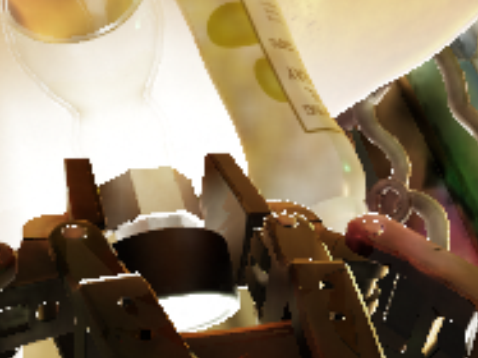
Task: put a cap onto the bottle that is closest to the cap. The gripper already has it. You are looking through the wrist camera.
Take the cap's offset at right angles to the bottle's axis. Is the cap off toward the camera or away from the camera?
toward the camera
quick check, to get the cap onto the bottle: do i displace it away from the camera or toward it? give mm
away from the camera, 6.0 mm
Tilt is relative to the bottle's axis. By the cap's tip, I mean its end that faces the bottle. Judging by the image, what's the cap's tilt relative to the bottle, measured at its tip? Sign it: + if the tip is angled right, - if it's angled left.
5°
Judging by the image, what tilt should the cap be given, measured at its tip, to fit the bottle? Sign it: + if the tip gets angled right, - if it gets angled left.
-5°
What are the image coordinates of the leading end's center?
(159, 255)
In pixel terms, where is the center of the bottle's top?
(150, 238)
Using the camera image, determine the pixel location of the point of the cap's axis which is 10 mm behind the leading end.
(165, 292)
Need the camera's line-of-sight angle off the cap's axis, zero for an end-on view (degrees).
68
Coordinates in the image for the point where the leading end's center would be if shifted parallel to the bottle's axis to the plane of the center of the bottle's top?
(152, 228)
